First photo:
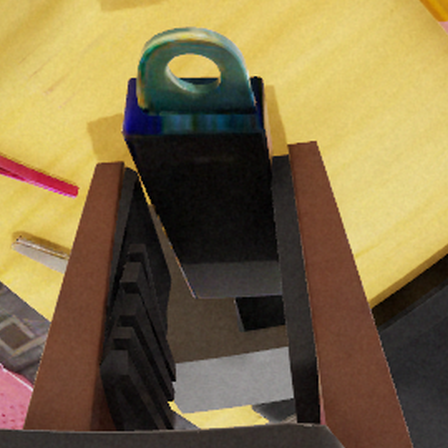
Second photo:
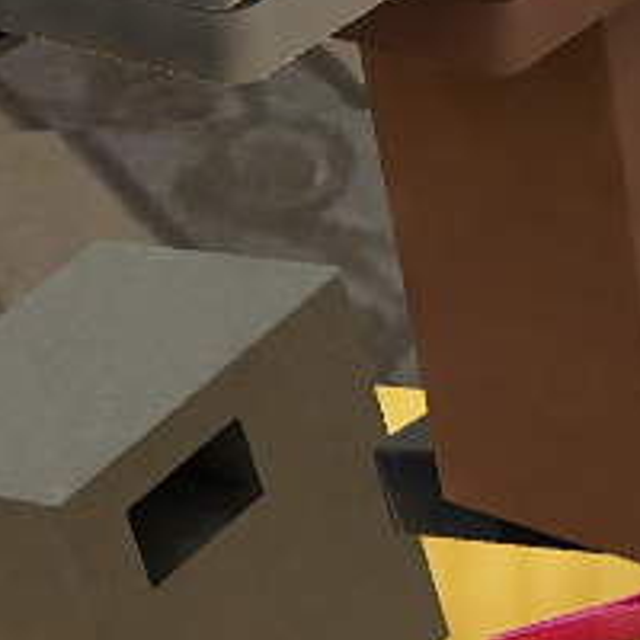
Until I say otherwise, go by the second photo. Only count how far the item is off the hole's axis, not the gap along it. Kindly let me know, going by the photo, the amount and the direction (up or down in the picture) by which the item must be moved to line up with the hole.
Down, 9.0 mm
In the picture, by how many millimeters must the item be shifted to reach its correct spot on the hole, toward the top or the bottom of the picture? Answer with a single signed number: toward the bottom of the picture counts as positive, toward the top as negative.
+9.0 mm
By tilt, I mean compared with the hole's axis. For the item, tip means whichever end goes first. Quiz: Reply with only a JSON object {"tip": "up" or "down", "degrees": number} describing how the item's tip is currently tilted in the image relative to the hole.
{"tip": "down", "degrees": 3}
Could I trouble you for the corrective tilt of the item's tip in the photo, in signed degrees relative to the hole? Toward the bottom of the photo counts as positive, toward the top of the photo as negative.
-3°
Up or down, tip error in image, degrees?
Down 3°
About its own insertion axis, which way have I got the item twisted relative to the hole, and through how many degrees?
Clockwise, through 7 degrees.
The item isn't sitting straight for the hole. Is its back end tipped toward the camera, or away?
Toward
